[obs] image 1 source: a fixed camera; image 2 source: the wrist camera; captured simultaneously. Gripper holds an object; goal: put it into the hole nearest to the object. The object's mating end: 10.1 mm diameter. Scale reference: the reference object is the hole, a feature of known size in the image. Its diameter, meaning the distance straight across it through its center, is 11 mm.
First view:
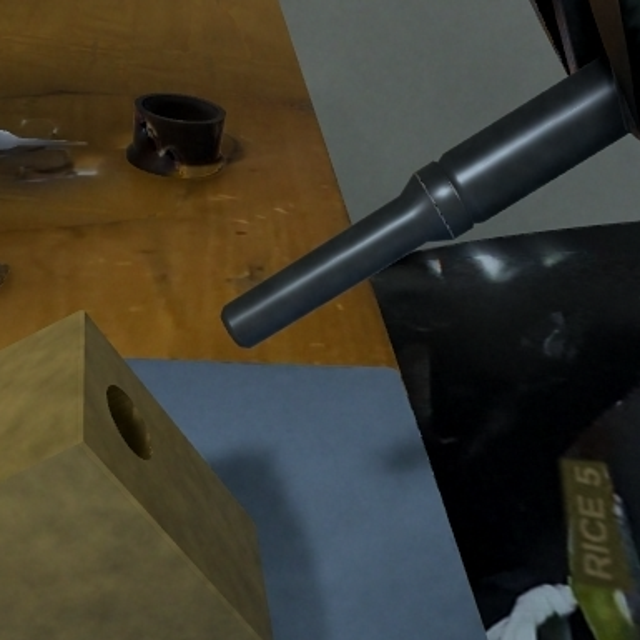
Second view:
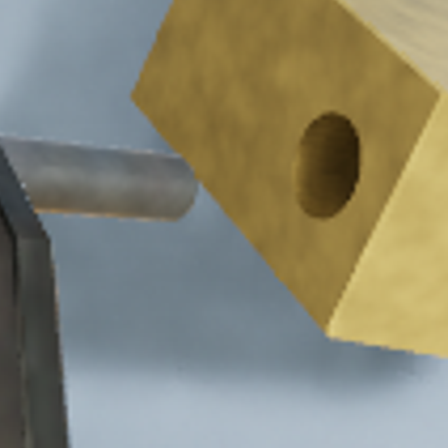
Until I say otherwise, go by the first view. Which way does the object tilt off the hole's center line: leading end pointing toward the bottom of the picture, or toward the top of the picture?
Down
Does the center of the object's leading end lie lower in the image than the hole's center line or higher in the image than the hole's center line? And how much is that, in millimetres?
4.9 mm higher
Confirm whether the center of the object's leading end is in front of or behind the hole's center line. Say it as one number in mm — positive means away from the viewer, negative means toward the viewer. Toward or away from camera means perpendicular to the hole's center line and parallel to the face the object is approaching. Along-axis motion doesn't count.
1.9
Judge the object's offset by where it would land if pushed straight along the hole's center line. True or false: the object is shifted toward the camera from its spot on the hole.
False
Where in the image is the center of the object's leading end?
(231, 330)
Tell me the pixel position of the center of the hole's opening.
(129, 422)
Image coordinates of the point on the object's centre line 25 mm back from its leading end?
(393, 231)
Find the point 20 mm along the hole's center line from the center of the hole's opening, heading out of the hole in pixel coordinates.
(264, 356)
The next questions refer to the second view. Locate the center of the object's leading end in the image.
(181, 188)
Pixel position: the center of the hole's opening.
(326, 165)
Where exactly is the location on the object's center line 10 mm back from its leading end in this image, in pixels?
(95, 180)
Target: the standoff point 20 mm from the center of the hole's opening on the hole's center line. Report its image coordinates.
(162, 130)
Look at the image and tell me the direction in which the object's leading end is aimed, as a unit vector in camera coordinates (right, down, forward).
[0.90, 0.14, 0.41]
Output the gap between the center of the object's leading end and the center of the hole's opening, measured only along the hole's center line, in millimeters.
17.2
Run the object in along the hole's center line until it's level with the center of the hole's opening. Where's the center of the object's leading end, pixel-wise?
(323, 217)
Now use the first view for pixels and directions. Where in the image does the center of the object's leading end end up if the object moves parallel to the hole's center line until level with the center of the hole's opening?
(116, 387)
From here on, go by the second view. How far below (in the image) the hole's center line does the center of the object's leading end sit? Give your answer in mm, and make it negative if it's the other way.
5.1
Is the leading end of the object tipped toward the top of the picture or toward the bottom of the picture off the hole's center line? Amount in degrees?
5° up
